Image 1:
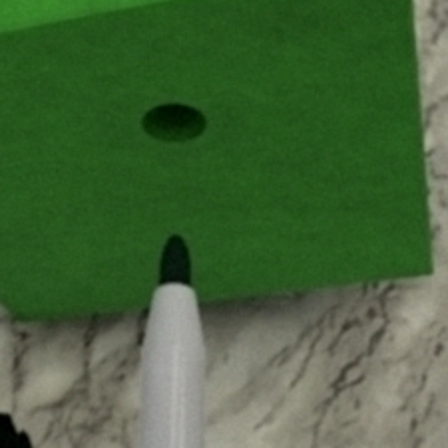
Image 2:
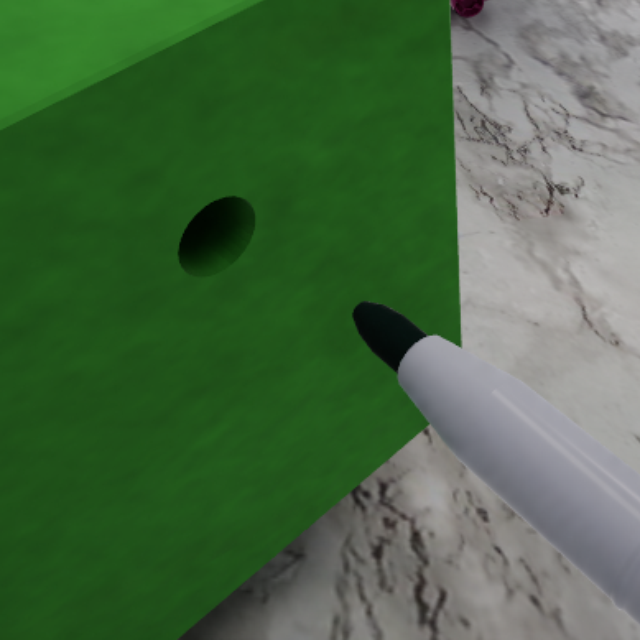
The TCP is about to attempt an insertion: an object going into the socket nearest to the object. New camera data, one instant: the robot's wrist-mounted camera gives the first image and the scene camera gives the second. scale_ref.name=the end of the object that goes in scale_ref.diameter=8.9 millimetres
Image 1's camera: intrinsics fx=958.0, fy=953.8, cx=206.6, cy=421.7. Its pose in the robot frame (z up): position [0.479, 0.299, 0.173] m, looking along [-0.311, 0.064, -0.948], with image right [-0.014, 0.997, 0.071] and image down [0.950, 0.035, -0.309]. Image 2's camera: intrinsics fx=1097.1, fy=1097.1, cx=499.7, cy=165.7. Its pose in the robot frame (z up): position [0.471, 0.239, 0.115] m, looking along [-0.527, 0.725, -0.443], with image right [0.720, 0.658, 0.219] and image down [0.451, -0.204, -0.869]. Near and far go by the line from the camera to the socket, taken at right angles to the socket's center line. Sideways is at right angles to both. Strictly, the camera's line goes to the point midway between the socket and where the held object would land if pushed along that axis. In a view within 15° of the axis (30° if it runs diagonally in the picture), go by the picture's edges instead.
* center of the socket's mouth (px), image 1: (174, 123)
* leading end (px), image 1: (176, 233)
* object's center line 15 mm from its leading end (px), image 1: (173, 334)
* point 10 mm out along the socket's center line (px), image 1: (173, 181)
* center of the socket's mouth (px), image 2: (217, 237)
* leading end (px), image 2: (356, 306)
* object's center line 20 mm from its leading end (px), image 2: (507, 434)
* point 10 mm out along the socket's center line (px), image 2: (277, 284)
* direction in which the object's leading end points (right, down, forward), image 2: [-0.71, -0.49, 0.50]
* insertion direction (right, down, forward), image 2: [-0.73, -0.45, 0.51]
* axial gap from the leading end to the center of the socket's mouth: 2.1 cm
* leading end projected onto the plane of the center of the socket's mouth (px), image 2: (223, 204)
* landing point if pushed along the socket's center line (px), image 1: (176, 107)

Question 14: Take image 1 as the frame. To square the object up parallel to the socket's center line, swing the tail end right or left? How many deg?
0.8° right

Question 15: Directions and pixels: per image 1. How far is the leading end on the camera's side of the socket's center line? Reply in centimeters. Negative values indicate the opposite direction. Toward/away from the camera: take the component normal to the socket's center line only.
0.4

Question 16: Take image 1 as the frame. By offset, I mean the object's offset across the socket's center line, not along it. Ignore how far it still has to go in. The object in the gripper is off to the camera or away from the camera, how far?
To the camera, 4 mm.

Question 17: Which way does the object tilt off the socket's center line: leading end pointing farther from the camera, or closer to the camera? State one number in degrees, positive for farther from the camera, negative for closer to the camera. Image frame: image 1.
-2.4

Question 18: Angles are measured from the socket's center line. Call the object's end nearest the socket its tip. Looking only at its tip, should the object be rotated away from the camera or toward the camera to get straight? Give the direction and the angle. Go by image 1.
Away from the camera, 2.4°

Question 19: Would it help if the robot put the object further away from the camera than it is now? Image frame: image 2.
Yes

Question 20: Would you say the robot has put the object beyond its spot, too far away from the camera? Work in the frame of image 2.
No
